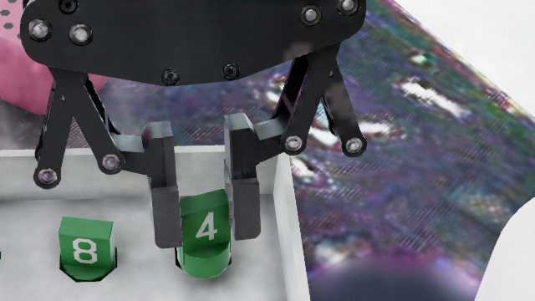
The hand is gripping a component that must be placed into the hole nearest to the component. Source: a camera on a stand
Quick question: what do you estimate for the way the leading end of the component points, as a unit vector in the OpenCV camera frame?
[-0.02, 0.73, 0.68]
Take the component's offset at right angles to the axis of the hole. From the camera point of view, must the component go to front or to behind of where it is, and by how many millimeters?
To behind, 5.2 mm
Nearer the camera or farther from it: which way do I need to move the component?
Farther from it.
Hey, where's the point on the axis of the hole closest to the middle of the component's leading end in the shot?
(203, 248)
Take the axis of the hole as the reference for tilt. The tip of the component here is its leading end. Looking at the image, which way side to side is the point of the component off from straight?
Right
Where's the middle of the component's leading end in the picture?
(204, 262)
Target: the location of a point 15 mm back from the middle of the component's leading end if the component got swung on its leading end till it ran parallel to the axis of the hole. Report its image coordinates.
(206, 233)
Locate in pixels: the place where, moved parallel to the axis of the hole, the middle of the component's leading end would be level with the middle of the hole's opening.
(204, 268)
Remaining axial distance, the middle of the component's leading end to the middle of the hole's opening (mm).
3.3 mm
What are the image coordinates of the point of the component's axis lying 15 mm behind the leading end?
(203, 229)
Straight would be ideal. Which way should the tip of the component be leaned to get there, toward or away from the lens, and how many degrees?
Away from the lens, 5°
